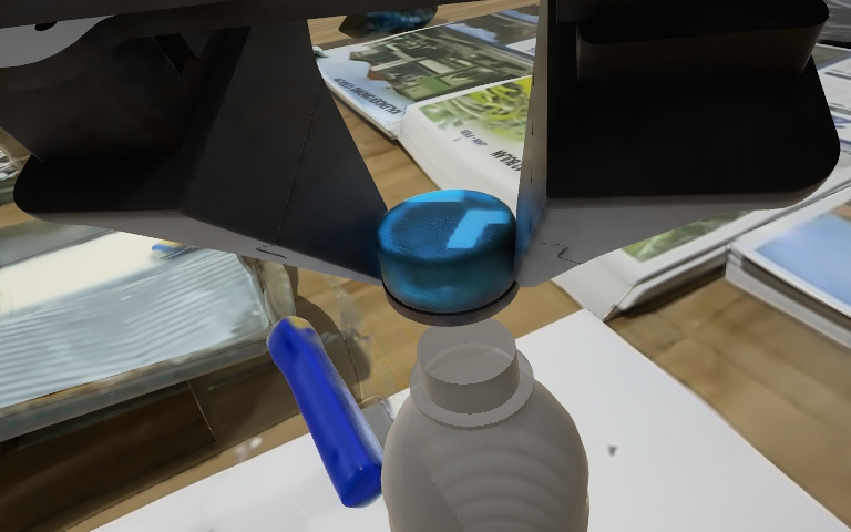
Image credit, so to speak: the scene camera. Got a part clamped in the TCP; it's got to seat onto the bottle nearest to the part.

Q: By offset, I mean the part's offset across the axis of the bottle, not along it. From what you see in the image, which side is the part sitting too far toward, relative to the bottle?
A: The left

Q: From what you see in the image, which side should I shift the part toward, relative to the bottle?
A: The right

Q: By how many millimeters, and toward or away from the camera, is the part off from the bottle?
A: 2.4 mm toward the camera.
